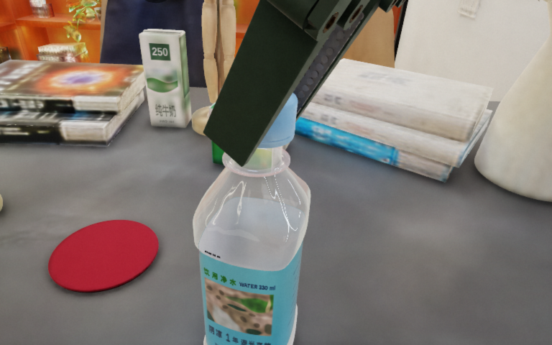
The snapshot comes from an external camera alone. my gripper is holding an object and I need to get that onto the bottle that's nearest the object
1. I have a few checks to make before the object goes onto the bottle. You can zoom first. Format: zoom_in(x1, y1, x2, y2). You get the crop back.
zoom_in(190, 100, 340, 250)
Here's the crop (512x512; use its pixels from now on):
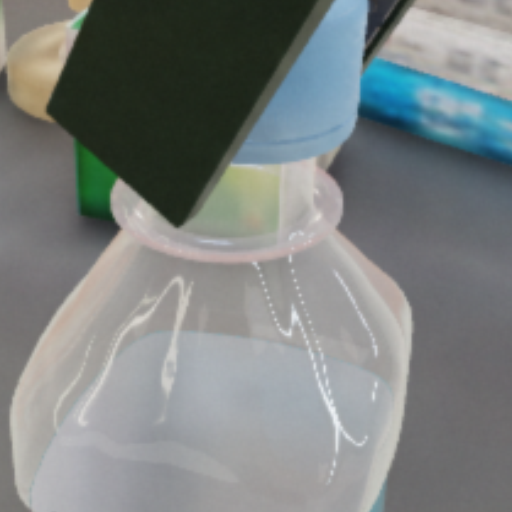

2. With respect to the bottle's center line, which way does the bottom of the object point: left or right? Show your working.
Bottom at [242, 111]
10 mm back along its center line: [247, 44]
If it were straight, that would be at [244, 43]
The difference has a component of 3.0 px right
At about 7.44 px/mm, that's 3.0 / 7.44 = 0.4 mm
Its back end leans asin(0.4 / 10) = 2° that way, so its bottom points left
So: Left

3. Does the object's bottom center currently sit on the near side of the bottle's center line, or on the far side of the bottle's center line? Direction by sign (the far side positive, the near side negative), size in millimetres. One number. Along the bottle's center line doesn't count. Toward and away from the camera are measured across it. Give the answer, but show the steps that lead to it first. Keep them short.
Bottom at [242, 111], bottle at [227, 193]
Gap along the axis ≈ 13.9 mm
Pushed straight on, it lands at [240, 198]
Its miss has a component of 4.6 px to the near side
Scale that way ≈ 3.35 px/mm
Offset = 4.6 / 3.35 = 1.4 mm
So: -1.4

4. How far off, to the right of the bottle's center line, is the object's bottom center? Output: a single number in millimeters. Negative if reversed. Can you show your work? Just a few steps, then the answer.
Bottom at [242, 111], bottle at [227, 193]
Gap along the axis ≈ 13.9 mm
Pushed straight on, it lands at [240, 198]
Its miss has a component of 12.8 px right
Scale that way ≈ 6.92 px/mm
Offset = 12.8 / 6.92 = 1.8 mm
So: 1.8

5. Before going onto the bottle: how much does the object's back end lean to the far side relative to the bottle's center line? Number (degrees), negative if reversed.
-1

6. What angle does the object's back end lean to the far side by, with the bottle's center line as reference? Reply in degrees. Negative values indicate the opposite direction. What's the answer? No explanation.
-1
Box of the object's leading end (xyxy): [128, 63, 354, 166]
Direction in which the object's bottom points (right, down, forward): [-0.09, 0.84, 0.54]
